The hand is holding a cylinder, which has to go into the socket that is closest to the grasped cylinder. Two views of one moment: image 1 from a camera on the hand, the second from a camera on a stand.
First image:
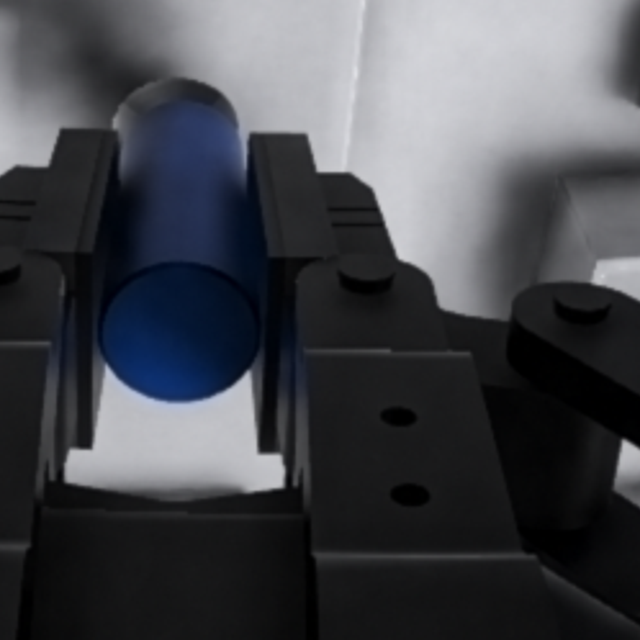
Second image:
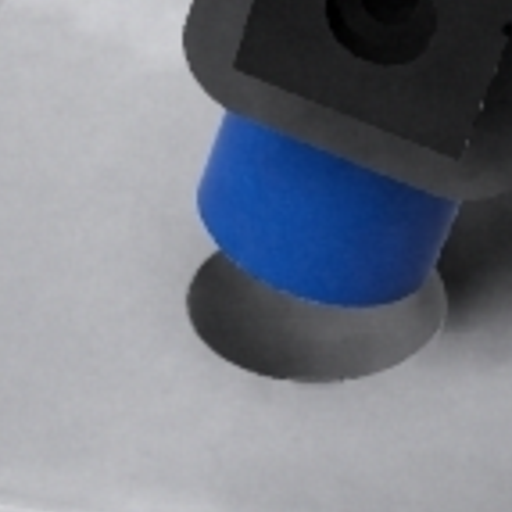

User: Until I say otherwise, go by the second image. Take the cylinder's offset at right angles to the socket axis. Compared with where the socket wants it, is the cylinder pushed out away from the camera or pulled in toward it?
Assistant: Pulled in

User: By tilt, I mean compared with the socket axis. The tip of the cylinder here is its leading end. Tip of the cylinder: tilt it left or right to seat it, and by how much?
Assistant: Right by 16.9°

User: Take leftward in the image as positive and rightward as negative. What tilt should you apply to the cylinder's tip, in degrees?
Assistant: -16.9°
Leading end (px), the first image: (182,157)
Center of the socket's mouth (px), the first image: (175,129)
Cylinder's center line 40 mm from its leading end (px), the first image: (180,294)
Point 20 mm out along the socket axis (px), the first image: (183,225)
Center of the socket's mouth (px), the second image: (317,297)
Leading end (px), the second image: (315,229)
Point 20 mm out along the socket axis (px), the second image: (317,47)
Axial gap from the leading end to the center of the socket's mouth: 6.2 mm
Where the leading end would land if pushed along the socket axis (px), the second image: (315,304)
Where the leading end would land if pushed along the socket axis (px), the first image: (180,129)

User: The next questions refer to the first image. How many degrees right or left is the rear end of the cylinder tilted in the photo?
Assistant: 2.2° left.

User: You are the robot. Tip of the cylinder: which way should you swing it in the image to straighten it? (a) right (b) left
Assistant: b
